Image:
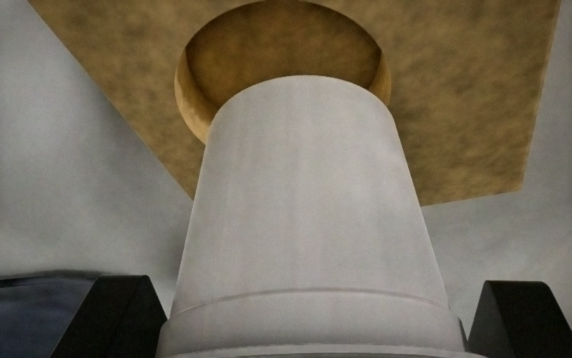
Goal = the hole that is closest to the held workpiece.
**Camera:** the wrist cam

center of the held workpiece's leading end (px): [301, 141]
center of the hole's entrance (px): [282, 102]
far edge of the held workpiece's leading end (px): [300, 190]
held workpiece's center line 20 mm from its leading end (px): [305, 231]
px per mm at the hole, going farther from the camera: 3.7
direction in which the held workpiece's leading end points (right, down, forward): [-0.01, -0.83, 0.55]
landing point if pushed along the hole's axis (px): [300, 112]
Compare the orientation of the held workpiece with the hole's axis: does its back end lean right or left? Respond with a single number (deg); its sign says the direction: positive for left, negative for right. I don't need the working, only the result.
-1
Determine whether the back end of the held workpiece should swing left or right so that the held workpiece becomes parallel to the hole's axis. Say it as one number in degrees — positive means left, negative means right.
1
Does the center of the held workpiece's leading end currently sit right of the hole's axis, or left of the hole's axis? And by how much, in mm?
4 mm right
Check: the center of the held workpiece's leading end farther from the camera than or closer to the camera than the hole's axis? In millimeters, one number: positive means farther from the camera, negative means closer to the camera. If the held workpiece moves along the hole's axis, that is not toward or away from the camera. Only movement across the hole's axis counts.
3
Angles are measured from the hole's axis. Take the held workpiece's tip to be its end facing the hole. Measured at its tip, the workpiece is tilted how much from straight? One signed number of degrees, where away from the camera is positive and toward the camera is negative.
-6°
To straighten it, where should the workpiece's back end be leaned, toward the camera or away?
It should be leaned toward the camera.
